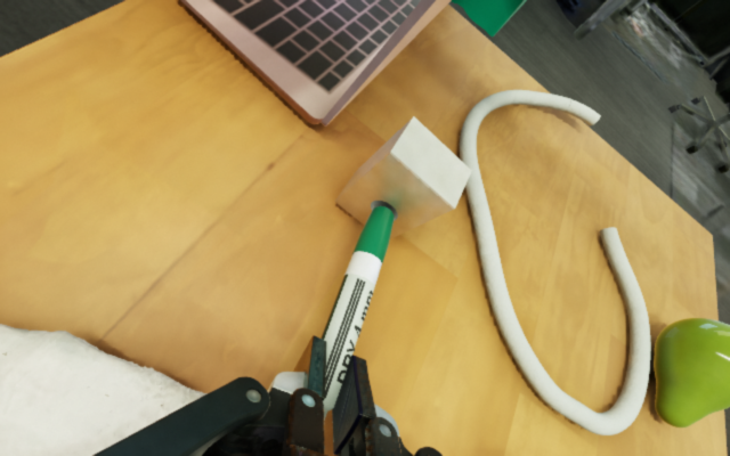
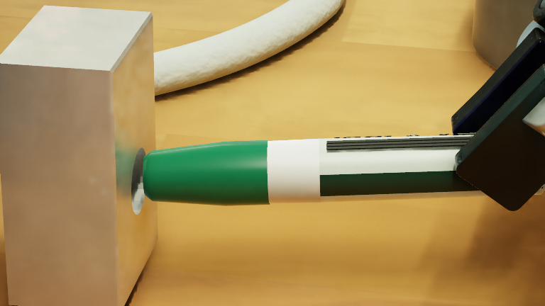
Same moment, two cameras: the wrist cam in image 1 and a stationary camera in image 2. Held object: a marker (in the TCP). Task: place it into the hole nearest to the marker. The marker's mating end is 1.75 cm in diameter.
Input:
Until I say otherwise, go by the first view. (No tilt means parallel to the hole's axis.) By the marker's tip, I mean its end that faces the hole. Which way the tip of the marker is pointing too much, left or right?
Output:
It points too much to the left.
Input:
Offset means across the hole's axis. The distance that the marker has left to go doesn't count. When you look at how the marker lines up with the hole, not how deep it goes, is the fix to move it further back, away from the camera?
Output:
Yes
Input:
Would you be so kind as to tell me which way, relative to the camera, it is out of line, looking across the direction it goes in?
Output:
Toward the camera
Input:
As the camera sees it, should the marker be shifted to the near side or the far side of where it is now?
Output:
the far side
